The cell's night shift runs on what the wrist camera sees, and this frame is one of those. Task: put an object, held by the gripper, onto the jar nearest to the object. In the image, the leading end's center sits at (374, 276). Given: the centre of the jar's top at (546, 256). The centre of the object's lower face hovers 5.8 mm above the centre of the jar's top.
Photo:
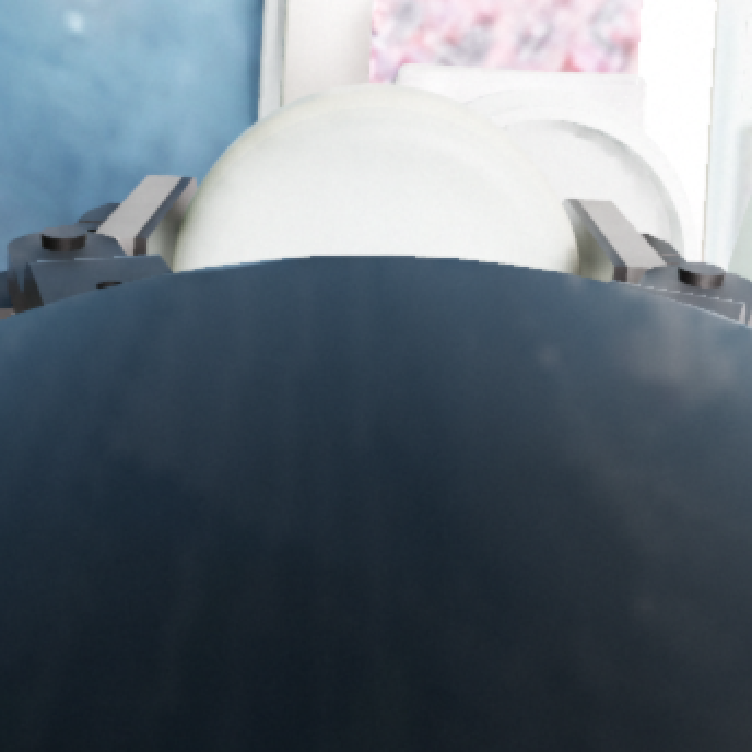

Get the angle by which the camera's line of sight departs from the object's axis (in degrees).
17°

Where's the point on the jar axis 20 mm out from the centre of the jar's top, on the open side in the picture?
(569, 278)

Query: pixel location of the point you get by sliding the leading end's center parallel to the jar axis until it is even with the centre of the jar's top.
(375, 270)

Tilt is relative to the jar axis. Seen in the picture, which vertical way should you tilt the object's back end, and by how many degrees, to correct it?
Up, 8°

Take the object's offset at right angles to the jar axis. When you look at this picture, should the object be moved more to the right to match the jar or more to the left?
right

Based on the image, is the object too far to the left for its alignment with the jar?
Yes

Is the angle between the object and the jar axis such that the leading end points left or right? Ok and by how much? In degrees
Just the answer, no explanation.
0°

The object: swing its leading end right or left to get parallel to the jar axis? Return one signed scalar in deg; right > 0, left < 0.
0

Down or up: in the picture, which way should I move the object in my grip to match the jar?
up

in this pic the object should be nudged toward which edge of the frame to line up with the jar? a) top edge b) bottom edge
a
